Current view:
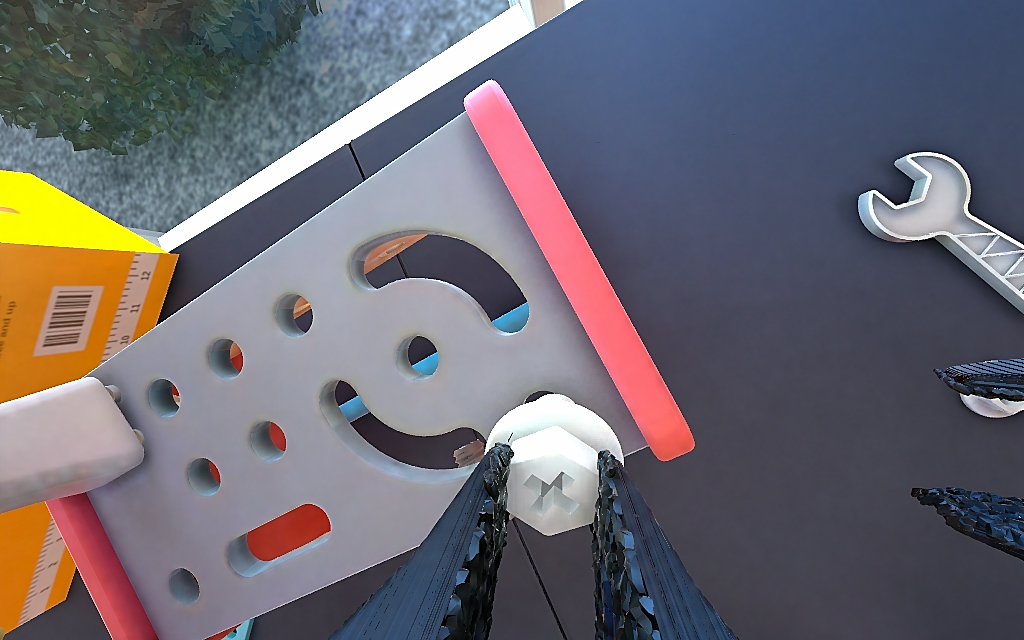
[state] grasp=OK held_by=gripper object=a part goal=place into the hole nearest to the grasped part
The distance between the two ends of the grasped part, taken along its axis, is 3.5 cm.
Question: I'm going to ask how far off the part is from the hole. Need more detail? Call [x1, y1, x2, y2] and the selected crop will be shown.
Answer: [470, 330, 680, 540]
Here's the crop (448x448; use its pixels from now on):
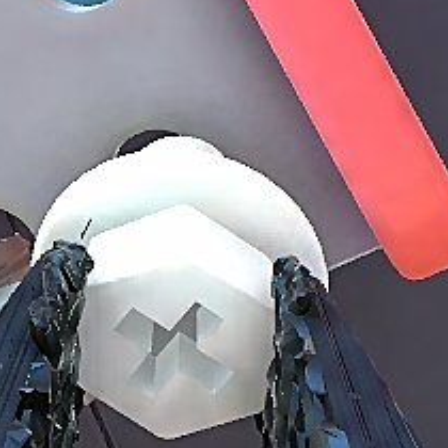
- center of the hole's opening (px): (158, 180)
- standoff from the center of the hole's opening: 5 mm
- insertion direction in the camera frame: [0.19, -0.06, 0.98]

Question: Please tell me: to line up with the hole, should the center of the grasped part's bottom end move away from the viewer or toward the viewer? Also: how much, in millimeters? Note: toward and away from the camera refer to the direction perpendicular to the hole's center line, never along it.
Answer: away, 4 mm

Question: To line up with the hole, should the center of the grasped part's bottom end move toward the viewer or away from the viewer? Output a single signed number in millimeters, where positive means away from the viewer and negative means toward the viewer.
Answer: 4
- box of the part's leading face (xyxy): [135, 132, 230, 216]

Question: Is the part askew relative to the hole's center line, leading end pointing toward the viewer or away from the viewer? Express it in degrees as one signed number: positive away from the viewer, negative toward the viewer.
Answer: -11

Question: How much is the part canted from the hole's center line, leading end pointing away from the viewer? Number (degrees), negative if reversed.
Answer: -11
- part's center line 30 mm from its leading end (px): (178, 314)
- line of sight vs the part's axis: 30°
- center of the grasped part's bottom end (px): (182, 174)
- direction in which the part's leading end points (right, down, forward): [0.13, -0.28, 0.95]
